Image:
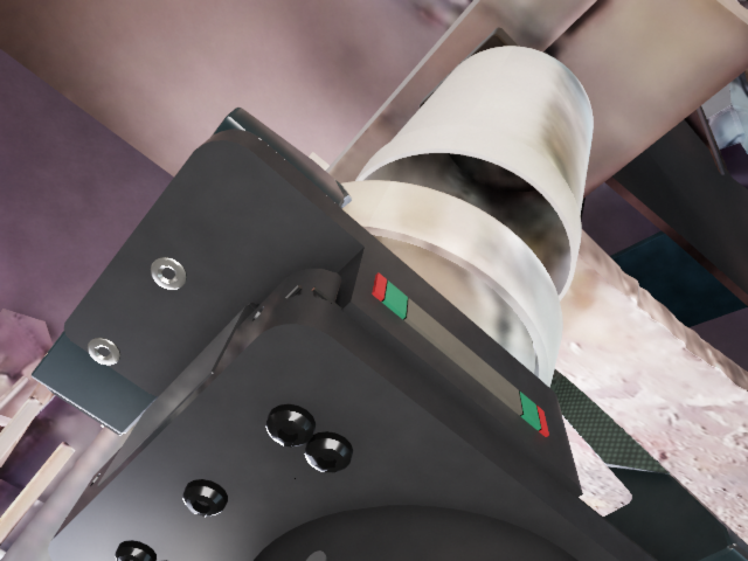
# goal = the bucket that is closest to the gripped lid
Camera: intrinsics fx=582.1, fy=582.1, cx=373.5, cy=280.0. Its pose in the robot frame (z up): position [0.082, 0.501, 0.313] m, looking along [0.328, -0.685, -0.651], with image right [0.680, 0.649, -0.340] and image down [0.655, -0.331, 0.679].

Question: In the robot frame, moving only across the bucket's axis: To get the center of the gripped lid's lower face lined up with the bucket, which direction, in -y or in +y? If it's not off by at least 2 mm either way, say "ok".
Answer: -y
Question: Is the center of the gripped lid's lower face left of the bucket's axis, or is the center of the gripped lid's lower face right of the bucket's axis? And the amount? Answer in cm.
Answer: left, 0.8 cm
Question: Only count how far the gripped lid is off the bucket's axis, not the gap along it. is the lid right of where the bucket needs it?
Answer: no
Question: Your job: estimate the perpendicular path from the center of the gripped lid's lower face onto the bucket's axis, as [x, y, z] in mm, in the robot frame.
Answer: [12.6, -5.2, 0.0]
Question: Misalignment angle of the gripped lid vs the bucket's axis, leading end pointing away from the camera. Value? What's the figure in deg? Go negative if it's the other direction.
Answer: -1.1
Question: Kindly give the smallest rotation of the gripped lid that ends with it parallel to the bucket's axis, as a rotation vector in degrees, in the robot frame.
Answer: [-1, -1, 0]
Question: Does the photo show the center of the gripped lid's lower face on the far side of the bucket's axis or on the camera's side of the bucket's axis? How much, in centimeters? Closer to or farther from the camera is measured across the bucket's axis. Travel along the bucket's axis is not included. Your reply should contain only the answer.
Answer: camera's side, 1.1 cm
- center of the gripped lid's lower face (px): (401, 304)
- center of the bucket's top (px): (447, 252)
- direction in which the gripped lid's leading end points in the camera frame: [0.34, -0.69, 0.64]
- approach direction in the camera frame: [0.34, -0.68, 0.65]
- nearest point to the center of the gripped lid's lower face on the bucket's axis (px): (415, 332)
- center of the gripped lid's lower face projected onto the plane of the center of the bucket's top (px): (435, 224)
